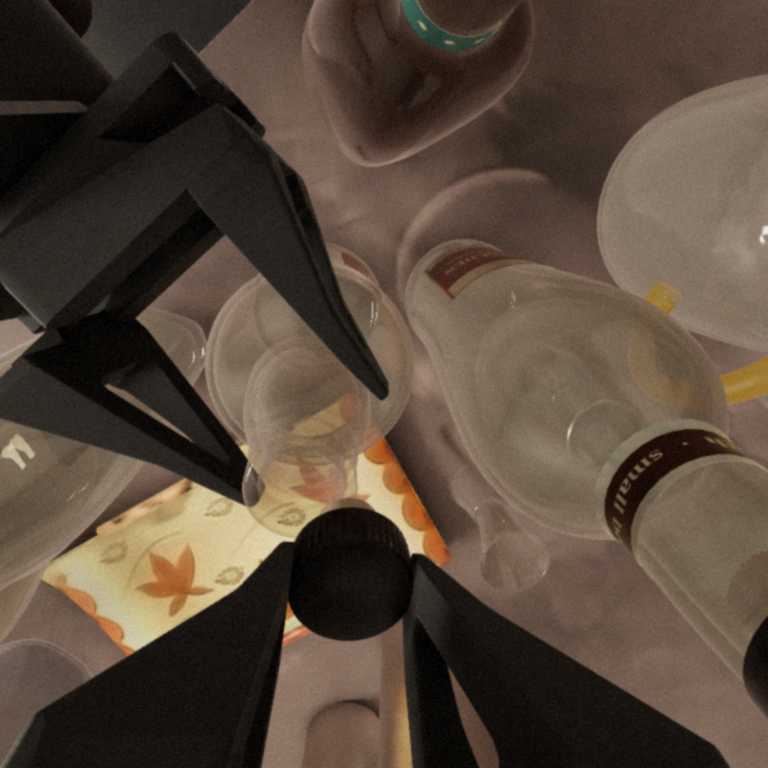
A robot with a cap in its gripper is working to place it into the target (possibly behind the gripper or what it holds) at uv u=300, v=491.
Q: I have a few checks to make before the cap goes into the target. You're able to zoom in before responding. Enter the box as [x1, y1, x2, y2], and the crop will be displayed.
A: [100, 360, 430, 690]
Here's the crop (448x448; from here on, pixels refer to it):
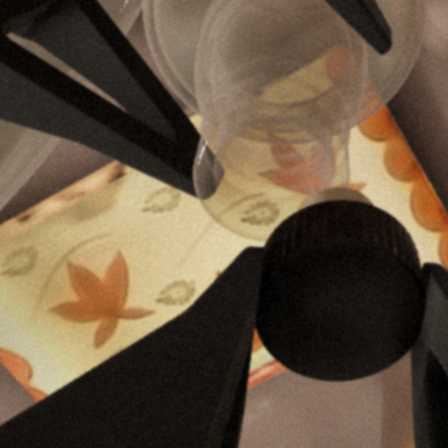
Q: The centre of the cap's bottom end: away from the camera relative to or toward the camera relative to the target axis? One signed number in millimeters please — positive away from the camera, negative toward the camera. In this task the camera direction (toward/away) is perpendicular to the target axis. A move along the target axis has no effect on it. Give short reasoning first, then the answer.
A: Leading end at (338, 218), target at (272, 178)
Gap along the axis ≈ 3.2 mm
Pushed straight in, it lands at (337, 209)
Its miss has a component of 31.9 px away from the camera
Scale that way ≈ 4.45 px/mm
Offset = 31.9 / 4.45 = 7.2 mm
Answer: +7.2
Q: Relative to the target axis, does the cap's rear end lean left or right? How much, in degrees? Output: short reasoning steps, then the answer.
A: Leading end at (338, 218)
20 mm back along its center line: (340, 286)
If it were straight, that would be at (341, 286)
The difference has a component of 1.6 px left
At about 5.93 px/mm, that's 1.6 / 5.93 = 0.3 mm
Its rear end leans asin(0.3 / 20) = 1° that way, so its leading end points right
Answer: Left, 1°
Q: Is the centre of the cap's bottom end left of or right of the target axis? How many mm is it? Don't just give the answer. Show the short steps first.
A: Leading end at (338, 218), target at (272, 178)
Gap along the axis ≈ 3.2 mm
Pushed straight in, it lands at (337, 209)
Its miss has a component of 65.8 px right
Scale that way ≈ 5.16 px/mm
Offset = 65.8 / 5.16 = 12.8 mm
Answer: Right, 12.8 mm
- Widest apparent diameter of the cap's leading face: 79 px
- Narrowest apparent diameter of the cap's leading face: 68 px
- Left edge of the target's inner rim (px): (211, 178)
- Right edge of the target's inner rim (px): (332, 178)
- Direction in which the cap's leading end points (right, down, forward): [-0.08, -0.34, 0.94]
